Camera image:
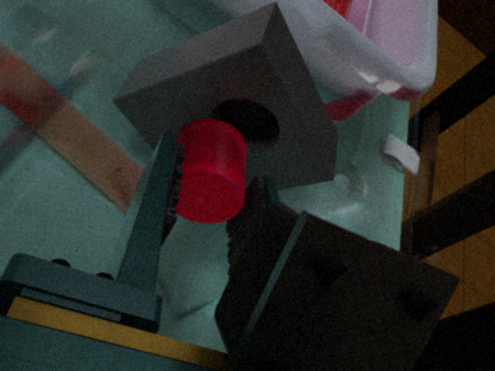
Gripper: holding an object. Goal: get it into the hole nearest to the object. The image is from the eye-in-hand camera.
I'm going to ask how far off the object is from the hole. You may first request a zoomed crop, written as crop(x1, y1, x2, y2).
crop(160, 30, 370, 240)
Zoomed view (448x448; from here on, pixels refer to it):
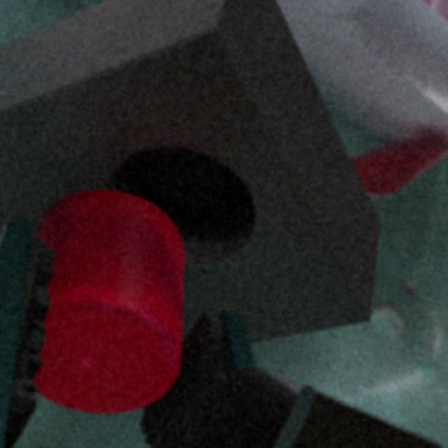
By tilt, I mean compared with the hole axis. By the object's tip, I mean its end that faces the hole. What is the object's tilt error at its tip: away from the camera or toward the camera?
The tip is off by 5° away from the camera.
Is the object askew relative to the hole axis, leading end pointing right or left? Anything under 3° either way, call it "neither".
left
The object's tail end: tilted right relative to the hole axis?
yes
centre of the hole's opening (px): [179, 208]
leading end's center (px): [108, 248]
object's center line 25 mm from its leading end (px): [93, 347]
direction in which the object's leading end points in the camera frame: [0.05, -0.73, 0.68]
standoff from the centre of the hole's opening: 15.7 mm
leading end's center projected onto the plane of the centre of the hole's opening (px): [129, 195]
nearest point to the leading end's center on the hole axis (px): [161, 262]
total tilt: 10°
